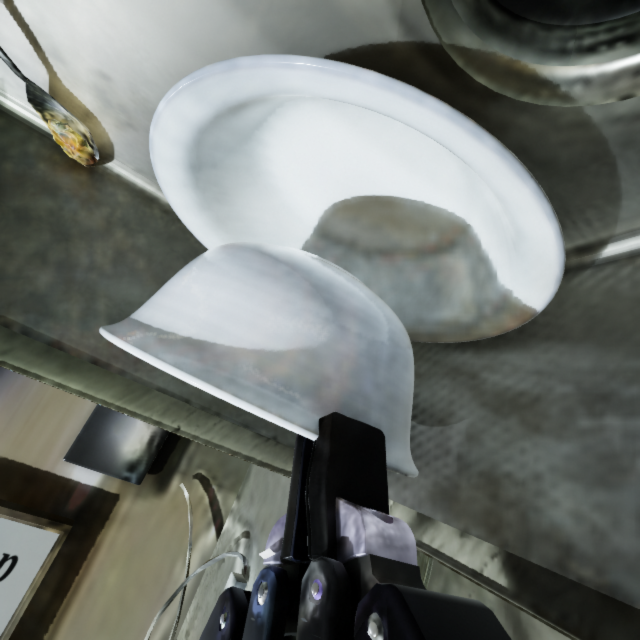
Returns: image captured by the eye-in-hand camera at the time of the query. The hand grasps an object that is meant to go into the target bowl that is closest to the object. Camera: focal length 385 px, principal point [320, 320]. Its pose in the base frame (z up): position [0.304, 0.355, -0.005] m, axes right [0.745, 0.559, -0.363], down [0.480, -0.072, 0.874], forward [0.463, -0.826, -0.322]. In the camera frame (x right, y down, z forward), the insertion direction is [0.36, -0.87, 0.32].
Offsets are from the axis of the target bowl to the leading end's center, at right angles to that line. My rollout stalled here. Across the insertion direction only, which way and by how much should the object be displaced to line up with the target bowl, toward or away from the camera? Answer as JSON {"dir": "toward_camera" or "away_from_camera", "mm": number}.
{"dir": "toward_camera", "mm": 15.3}
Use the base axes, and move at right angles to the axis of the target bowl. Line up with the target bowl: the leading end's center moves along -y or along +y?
+y
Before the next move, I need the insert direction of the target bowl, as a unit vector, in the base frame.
[0.00, 0.00, -1.00]
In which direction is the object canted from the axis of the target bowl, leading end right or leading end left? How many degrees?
right, 1.8°
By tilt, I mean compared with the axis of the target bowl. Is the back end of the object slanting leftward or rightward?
It slants leftward.
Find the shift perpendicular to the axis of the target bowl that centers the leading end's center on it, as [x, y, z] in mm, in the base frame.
[-3.5, 15.4, 0.0]
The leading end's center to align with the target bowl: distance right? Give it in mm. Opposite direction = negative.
+4.0
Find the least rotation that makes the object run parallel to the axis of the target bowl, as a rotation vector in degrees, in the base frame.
[-7, -1, 0]
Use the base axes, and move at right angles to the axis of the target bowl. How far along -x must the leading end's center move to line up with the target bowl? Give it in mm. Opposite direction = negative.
+3.5
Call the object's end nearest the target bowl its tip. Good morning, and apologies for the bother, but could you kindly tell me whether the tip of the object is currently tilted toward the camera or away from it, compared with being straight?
Toward
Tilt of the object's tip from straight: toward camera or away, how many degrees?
Toward, 6.4°
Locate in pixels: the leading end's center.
[320, 279]
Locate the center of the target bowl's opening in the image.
[339, 255]
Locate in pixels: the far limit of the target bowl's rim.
[314, 311]
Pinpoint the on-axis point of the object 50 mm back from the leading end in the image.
[277, 371]
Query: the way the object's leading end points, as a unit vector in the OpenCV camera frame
[0.41, -0.89, 0.21]
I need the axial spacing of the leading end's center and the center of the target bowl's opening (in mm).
8.1 mm
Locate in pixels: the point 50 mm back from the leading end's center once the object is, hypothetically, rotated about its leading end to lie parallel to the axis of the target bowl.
[280, 372]
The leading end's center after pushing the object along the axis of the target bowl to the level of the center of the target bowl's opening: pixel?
[326, 266]
